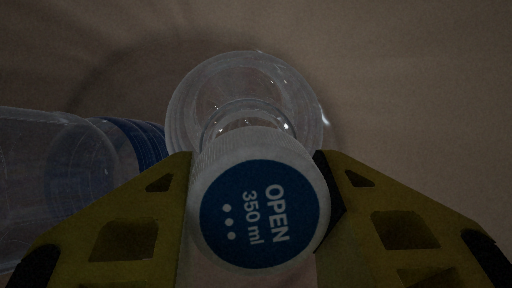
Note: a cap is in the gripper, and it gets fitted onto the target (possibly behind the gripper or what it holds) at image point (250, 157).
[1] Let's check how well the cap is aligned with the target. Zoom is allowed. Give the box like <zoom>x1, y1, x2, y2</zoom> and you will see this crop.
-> <zoom>130, 68, 350, 288</zoom>
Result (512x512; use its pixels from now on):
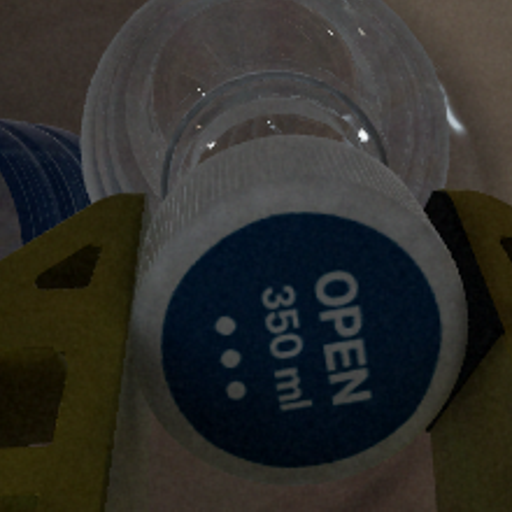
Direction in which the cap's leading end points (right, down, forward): [-0.09, -0.29, 0.95]
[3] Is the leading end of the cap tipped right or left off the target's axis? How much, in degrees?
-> 2 degrees left
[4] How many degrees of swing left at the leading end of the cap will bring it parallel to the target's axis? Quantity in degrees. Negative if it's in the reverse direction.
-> -2
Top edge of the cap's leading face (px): (290, 133)
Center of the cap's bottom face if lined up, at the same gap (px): (287, 236)
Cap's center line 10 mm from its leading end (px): (298, 321)
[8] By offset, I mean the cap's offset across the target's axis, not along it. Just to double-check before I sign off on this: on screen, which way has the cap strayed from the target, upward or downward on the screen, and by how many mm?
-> Downward, 4.4 mm
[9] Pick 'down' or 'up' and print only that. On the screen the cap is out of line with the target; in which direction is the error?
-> down
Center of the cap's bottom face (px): (289, 277)
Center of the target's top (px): (281, 208)
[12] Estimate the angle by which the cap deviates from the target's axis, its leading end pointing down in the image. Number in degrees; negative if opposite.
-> -7
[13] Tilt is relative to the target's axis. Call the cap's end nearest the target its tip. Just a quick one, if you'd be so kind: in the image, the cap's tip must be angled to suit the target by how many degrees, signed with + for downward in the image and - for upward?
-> +7°
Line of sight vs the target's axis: 13 degrees
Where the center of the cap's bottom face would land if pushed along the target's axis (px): (282, 245)
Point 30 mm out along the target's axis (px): (299, 286)
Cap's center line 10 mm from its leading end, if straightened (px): (295, 309)
